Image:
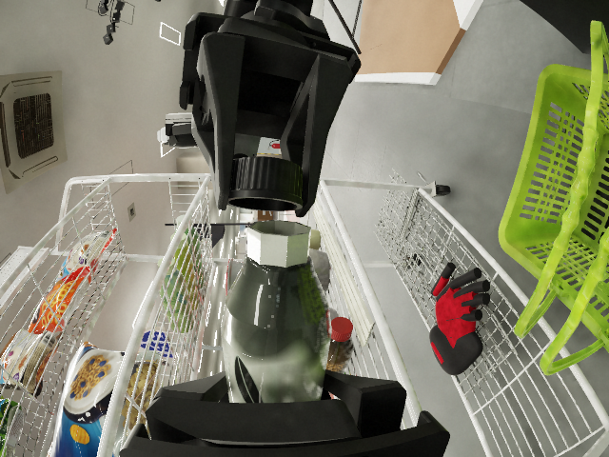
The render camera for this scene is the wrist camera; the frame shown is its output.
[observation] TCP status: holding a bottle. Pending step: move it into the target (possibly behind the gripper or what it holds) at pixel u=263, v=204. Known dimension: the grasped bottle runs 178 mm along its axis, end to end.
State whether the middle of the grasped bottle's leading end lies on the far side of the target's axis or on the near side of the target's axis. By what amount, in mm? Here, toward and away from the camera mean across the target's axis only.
Can't tell exactly from this view: somewhere between 6 mm to the near side and 5 mm to the far side. A closer look or another angle would help.
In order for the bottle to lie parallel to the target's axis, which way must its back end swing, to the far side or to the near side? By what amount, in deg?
19.9° to the near side
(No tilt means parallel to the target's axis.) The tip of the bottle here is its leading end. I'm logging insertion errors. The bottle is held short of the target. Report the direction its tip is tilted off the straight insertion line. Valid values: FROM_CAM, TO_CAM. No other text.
TO_CAM
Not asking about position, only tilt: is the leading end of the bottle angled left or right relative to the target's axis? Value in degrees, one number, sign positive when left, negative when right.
+0.5
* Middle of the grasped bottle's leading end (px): [280, 226]
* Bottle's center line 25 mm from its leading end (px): [277, 281]
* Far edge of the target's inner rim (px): [263, 209]
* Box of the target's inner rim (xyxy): [228, 197, 297, 210]
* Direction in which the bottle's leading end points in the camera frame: [0.07, -0.97, -0.25]
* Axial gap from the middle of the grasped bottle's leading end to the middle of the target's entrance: 9 mm
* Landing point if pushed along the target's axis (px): [281, 206]
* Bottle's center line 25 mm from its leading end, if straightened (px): [277, 287]
